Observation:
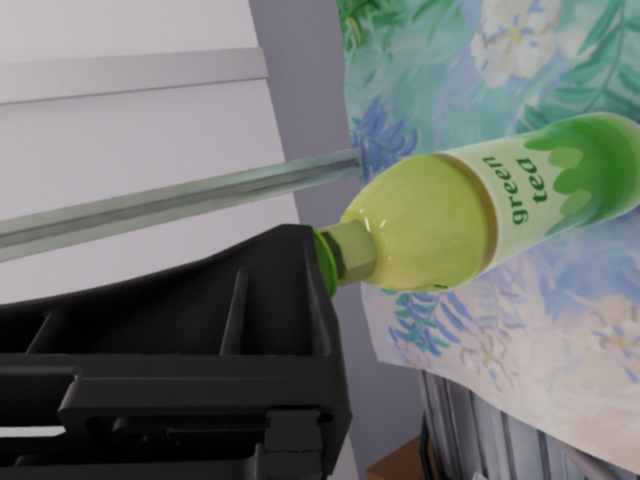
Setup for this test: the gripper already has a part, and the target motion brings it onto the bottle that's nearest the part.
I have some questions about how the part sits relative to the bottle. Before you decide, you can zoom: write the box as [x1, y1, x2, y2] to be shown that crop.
[280, 200, 400, 320]
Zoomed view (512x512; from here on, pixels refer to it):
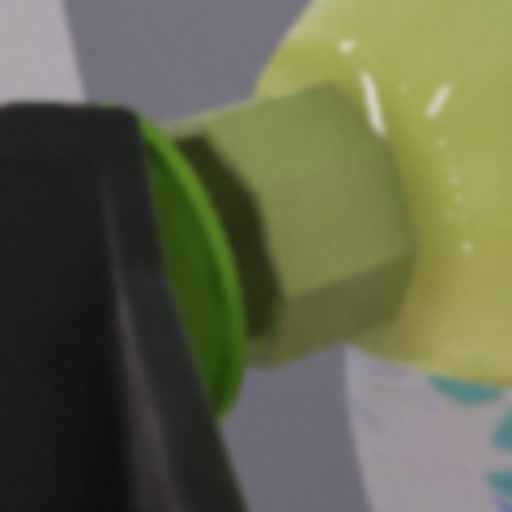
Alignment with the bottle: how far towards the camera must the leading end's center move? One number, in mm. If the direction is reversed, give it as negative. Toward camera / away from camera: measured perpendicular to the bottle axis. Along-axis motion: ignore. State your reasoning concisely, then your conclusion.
Leading end at (144, 268), bottle at (210, 245)
Gap along the axis ≈ 7.6 mm
Pushed straight on, it lands at (211, 246)
Its miss has a component of 0.6 px nearer to the camera
Scale that way ≈ 4.39 px/mm
Offset = 0.6 / 4.39 = 0.1 mm
So: -0.1
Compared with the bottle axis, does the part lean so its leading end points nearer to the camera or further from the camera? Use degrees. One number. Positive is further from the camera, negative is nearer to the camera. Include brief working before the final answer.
Leading end at (144, 268)
10 mm back along its center line: (54, 300)
If it were straight, that would be at (51, 300)
The difference has a component of 3.1 px nearer to the camera
At about 3.63 px/mm, that's 3.1 / 3.63 = 0.9 mm
Its rear end leans asin(0.9 / 10) = 5° that way, so its leading end points further from the camera
So: 5
